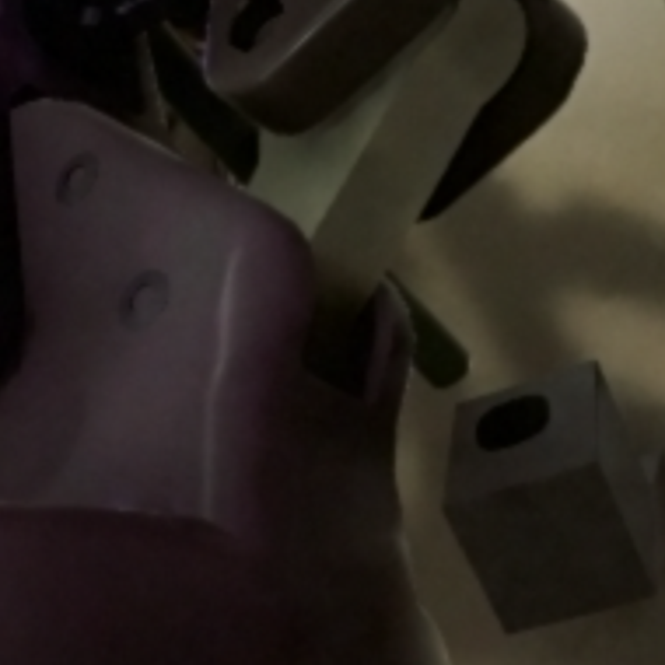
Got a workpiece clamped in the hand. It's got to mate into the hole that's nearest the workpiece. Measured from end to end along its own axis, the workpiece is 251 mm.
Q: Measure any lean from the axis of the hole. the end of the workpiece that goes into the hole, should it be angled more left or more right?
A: left
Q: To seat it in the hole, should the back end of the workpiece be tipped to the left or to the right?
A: right
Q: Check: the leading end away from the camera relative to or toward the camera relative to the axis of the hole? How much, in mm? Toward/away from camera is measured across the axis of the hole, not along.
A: toward, 1 mm
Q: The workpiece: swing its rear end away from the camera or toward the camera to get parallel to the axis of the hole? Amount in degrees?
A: toward, 1.2 degrees
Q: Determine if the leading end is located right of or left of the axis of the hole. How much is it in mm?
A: left, 5 mm
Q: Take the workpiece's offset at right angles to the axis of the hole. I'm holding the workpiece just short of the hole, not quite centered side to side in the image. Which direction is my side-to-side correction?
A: Rightward.
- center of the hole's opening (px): (512, 421)
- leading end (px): (455, 374)
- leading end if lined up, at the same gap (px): (482, 357)
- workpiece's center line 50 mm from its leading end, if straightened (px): (329, 117)
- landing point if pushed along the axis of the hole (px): (486, 439)
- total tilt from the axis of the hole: 14.8 degrees
